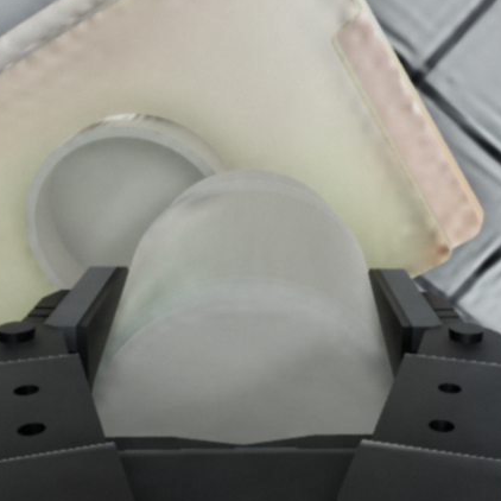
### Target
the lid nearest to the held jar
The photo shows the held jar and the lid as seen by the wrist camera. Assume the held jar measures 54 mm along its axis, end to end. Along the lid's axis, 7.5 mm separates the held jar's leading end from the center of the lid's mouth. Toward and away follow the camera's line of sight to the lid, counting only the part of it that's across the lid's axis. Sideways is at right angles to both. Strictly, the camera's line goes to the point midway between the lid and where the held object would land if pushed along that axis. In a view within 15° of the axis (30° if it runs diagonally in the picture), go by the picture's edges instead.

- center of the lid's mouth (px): (130, 229)
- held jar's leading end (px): (251, 259)
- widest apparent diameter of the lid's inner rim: 196 px
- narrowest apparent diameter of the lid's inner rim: 173 px
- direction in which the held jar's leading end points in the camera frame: [-0.07, -0.43, 0.90]
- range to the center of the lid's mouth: 17.9 cm
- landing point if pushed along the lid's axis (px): (253, 245)
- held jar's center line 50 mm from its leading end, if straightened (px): (224, 388)
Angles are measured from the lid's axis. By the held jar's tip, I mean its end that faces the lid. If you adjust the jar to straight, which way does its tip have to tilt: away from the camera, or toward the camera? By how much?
Away from the camera, 3 degrees
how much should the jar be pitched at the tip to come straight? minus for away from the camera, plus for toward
-3°
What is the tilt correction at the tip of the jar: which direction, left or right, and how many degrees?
Right, 5°
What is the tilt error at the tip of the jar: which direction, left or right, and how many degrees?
Left, 5°
